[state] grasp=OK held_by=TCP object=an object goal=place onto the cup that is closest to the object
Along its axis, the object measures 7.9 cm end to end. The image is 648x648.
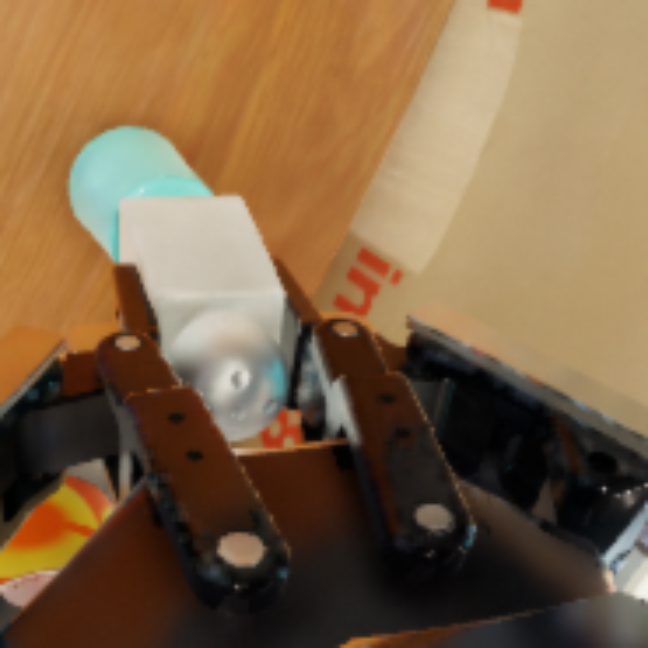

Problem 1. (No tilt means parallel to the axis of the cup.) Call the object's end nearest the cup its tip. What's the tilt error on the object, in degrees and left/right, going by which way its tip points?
7° right
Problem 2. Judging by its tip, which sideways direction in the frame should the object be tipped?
Left
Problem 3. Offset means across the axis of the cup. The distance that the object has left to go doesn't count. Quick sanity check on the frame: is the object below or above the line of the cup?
Above
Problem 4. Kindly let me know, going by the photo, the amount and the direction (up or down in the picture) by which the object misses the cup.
Up, 2 mm
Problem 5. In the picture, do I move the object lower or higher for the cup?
Move it lower in the picture.
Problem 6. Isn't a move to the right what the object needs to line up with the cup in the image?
Yes
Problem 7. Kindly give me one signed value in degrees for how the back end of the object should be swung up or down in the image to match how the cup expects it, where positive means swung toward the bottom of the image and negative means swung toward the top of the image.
-3°
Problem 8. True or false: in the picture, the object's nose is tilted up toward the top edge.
True
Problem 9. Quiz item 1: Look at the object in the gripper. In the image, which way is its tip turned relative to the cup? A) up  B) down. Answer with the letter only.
A
